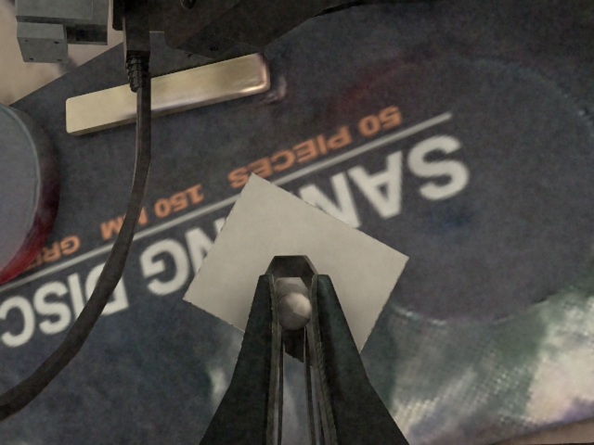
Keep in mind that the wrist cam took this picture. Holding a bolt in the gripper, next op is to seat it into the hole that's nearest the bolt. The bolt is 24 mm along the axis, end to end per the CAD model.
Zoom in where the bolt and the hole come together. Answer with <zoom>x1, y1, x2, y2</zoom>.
<zoom>220, 230, 360, 370</zoom>
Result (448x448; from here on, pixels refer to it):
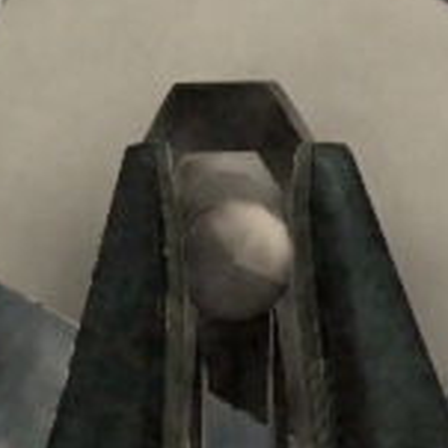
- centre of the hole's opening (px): (230, 169)
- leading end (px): (221, 211)
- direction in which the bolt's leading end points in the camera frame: [-0.07, -0.03, 1.00]
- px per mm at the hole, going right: 11.7
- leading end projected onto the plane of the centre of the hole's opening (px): (220, 211)
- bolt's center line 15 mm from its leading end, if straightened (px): (231, 224)

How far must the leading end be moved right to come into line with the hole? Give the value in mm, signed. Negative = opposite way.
+0.8

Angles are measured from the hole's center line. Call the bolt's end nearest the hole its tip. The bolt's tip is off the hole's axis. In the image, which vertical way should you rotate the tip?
Down

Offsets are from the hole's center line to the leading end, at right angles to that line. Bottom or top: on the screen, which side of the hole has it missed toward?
bottom
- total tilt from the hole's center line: 5°
